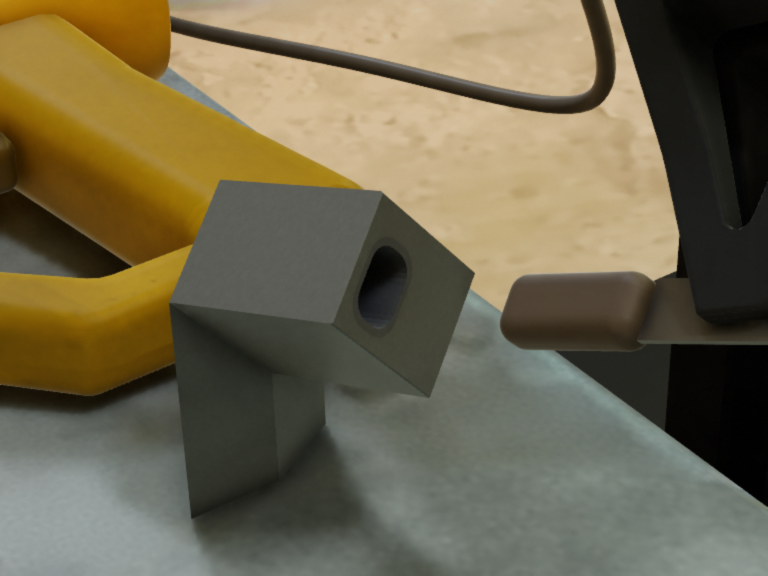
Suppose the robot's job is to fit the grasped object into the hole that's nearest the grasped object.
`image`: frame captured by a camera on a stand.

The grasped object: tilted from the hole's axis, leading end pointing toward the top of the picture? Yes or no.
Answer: no
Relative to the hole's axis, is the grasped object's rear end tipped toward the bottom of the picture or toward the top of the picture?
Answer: up
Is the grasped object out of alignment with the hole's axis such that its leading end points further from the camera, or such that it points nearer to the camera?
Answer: further
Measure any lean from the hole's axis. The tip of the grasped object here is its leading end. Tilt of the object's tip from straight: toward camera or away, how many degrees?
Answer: Away, 10°
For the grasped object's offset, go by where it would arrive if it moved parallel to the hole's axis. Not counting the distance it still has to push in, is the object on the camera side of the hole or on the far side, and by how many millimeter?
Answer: On the far side, 4 mm.
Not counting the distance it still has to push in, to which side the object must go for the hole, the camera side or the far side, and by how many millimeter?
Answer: To the camera side, 4 mm.
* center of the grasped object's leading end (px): (514, 311)
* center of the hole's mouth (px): (382, 287)
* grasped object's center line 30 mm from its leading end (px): (635, 311)
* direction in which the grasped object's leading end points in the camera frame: [-0.66, 0.01, 0.75]
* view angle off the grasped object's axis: 45 degrees
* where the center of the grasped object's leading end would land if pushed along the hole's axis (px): (393, 297)
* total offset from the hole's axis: 4 mm
